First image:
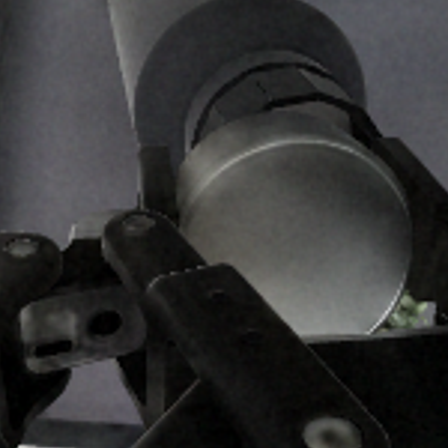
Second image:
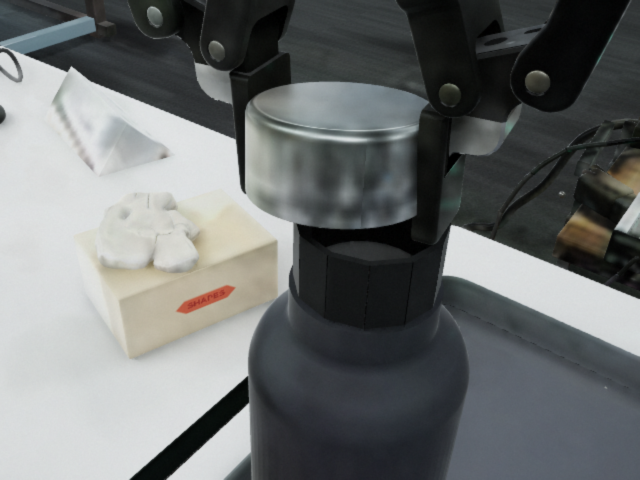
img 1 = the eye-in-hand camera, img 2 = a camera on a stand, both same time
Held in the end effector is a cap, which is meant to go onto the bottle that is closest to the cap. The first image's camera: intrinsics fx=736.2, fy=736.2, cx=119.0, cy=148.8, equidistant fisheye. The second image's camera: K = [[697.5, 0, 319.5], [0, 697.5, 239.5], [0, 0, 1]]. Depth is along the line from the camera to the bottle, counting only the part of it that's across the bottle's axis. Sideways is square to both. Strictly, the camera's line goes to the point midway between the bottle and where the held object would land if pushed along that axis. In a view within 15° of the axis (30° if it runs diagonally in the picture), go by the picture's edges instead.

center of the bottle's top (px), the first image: (304, 183)
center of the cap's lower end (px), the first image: (275, 222)
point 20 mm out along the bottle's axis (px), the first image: (330, 222)
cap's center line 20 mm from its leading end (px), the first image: (292, 254)
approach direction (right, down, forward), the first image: [-0.04, -0.36, 0.93]
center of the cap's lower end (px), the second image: (337, 190)
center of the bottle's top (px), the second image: (372, 217)
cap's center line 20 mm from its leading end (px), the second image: (341, 118)
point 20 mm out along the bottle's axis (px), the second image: (378, 154)
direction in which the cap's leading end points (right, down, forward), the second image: [-0.04, 0.89, 0.45]
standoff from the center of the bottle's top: 8.8 mm
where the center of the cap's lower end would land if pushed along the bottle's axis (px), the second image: (336, 216)
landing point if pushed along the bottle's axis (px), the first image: (266, 205)
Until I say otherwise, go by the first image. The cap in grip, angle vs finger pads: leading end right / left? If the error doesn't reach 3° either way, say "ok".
ok
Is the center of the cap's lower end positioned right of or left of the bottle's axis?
left
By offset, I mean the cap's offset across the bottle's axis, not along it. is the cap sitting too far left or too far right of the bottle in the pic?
too far left
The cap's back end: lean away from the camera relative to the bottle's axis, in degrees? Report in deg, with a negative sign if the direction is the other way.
-9
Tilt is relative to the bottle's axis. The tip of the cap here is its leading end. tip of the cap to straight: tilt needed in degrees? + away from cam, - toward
-9°
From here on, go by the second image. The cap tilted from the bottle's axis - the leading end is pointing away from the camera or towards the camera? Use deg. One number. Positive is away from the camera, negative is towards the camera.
-9
